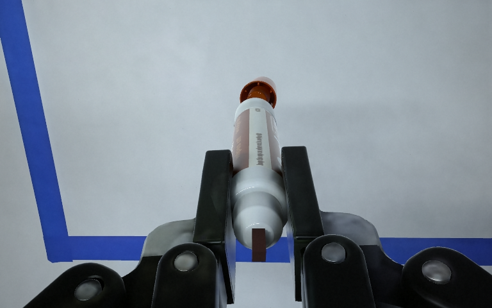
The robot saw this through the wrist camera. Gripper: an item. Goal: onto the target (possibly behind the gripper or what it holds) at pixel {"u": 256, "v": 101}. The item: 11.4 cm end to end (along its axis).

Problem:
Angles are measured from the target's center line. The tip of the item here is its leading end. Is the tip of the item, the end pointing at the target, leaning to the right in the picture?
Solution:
No
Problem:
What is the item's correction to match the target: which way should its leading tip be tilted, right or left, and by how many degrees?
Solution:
Right, 7 degrees
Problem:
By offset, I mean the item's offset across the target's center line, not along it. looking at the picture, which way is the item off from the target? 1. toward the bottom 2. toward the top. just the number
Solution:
1
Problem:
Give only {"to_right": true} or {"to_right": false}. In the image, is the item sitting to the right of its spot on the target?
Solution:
{"to_right": true}
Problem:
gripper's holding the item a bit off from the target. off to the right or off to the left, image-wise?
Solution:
to the right
